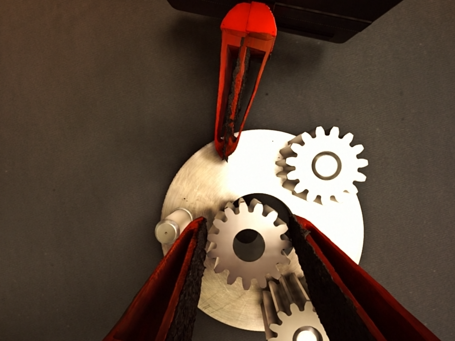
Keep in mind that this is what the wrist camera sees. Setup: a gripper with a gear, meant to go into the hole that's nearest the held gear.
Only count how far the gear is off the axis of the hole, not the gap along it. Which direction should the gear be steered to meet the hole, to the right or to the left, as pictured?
It should be steered to the right.

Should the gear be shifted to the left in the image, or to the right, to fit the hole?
It should be shifted to the right.

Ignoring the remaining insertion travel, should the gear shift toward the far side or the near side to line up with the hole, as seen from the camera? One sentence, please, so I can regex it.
It should shift toward the far side.

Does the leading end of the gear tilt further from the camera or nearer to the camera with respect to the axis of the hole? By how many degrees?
further, 4°

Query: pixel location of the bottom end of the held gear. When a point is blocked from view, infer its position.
[245, 231]

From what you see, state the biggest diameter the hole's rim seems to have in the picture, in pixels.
75 px

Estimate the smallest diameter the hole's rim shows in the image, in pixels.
73 px

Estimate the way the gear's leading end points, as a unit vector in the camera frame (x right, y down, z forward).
[0.05, 0.08, 1.00]

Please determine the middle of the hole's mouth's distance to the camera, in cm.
12.5 cm

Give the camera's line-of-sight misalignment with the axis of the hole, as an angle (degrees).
20°

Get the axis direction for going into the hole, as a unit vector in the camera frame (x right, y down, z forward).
[0.05, 0.00, 1.00]

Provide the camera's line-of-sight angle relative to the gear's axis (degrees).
15°

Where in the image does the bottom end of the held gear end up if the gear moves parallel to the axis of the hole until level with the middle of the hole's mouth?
[245, 226]

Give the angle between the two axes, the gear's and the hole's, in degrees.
5°
